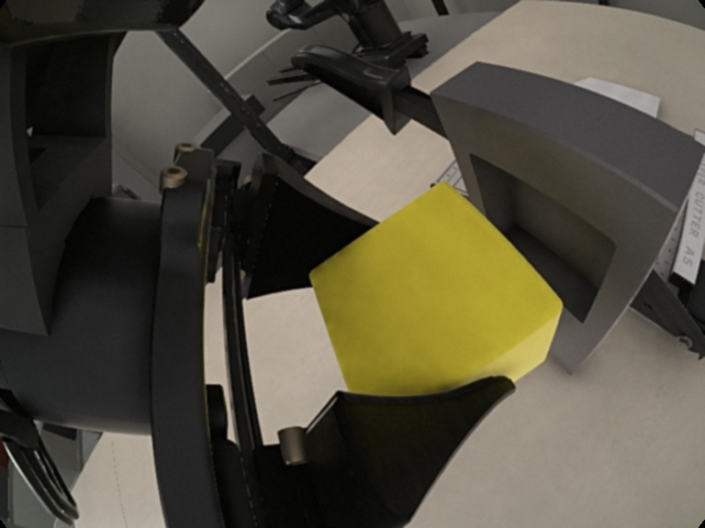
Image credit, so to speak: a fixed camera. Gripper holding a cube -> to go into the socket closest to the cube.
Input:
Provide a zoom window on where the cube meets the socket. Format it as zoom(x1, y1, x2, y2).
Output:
zoom(285, 40, 705, 460)
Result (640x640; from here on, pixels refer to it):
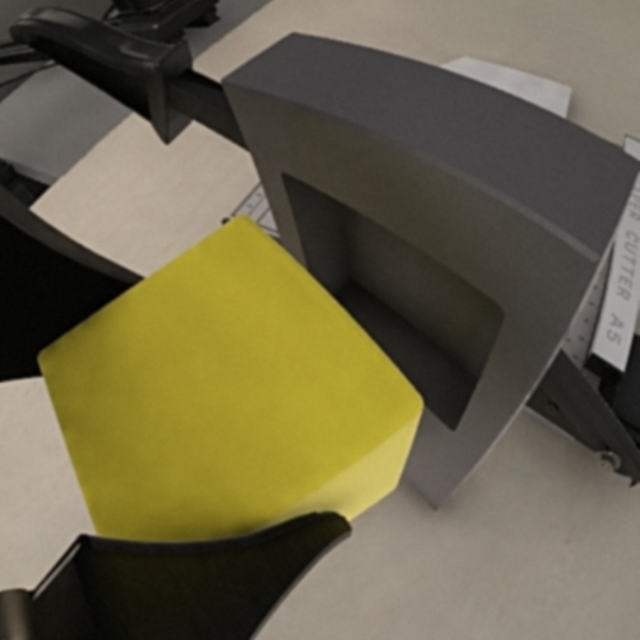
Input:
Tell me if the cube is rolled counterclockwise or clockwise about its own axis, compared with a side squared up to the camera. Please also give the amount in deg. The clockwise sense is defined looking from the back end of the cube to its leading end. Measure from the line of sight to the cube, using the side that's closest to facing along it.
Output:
25° counterclockwise
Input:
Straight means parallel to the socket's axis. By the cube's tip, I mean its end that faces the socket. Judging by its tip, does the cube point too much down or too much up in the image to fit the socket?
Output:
down
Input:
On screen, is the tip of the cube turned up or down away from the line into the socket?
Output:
down
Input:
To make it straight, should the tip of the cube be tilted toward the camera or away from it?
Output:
The tip should be tilted 3° away from the camera.
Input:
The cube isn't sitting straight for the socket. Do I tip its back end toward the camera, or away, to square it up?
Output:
Toward
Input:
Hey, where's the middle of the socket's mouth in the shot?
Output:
(383, 310)
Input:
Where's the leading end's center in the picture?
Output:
(336, 359)
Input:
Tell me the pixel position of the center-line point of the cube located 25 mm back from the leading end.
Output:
(254, 416)
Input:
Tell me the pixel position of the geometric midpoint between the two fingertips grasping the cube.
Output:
(245, 427)
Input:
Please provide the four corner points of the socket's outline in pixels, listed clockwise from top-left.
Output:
(278, 169), (506, 310), (453, 433), (317, 311)
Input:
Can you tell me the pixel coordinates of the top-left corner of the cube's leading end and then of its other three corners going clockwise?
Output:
(243, 208), (429, 401), (399, 485), (290, 338)
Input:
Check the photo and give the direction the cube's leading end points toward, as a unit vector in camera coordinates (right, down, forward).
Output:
[0.81, -0.56, -0.17]
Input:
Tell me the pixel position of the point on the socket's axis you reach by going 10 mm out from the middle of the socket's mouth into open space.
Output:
(358, 336)
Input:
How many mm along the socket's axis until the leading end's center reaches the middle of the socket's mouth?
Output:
18.1 mm
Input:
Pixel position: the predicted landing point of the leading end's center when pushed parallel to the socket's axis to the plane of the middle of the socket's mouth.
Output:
(384, 312)
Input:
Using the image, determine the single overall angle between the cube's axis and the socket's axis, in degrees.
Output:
8
